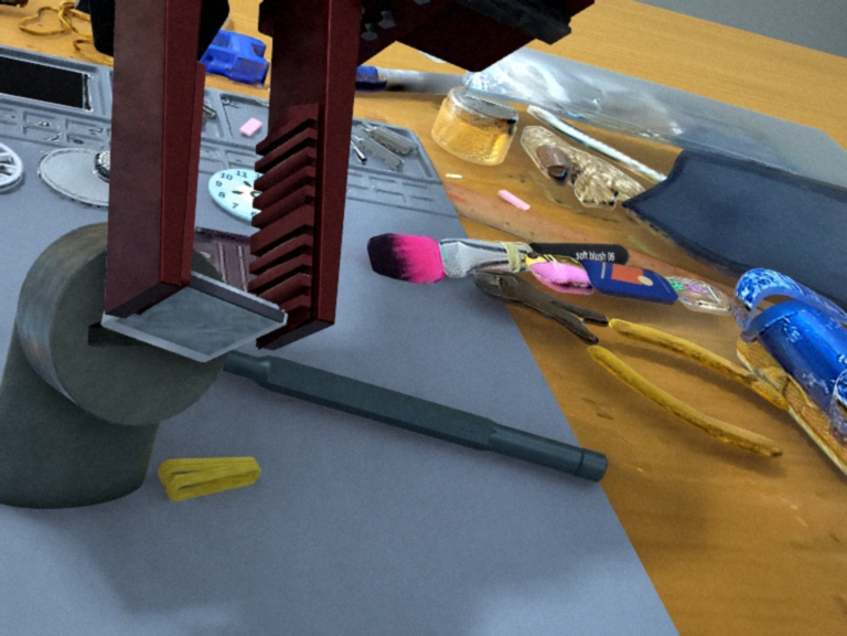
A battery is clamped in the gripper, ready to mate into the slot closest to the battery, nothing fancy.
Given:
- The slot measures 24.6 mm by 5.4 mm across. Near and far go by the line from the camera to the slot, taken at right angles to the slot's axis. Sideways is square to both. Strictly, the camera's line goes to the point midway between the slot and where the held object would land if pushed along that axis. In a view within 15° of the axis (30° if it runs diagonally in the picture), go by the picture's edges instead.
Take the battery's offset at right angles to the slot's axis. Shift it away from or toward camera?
Away

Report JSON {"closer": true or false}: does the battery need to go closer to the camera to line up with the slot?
{"closer": false}

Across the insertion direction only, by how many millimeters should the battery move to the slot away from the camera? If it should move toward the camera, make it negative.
+1.5 mm

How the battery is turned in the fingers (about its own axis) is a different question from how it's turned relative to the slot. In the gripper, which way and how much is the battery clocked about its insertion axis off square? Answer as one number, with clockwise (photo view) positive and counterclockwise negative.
8°

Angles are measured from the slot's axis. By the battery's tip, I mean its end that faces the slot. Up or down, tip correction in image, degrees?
Up 26°

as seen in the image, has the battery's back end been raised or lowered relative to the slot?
it's been raised.

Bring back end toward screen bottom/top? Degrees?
Toward screen bottom, 26°

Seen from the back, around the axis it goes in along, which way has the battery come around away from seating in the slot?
Clockwise
